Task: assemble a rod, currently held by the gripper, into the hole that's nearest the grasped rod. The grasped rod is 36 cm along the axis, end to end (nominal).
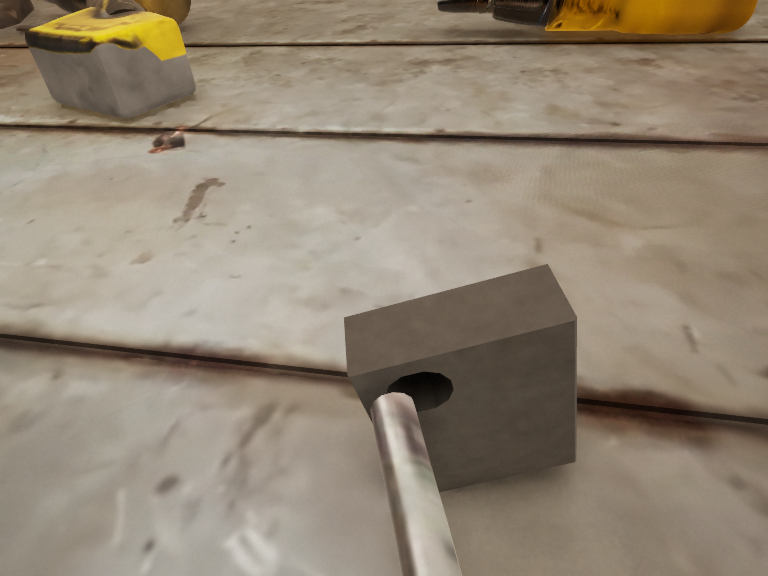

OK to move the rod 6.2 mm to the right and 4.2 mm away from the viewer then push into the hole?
No. Swing the rod's back end 4 degrees away from the viewer, pivoting on its leading end. Then make that move, and push it straight in.

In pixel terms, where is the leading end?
(392, 406)

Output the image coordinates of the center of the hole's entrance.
(419, 393)

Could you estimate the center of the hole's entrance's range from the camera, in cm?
11.5 cm

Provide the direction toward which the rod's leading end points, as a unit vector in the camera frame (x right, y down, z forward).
[-0.10, -0.61, 0.79]

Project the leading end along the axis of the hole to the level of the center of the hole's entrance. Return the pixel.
(389, 386)

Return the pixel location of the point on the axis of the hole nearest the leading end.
(423, 412)
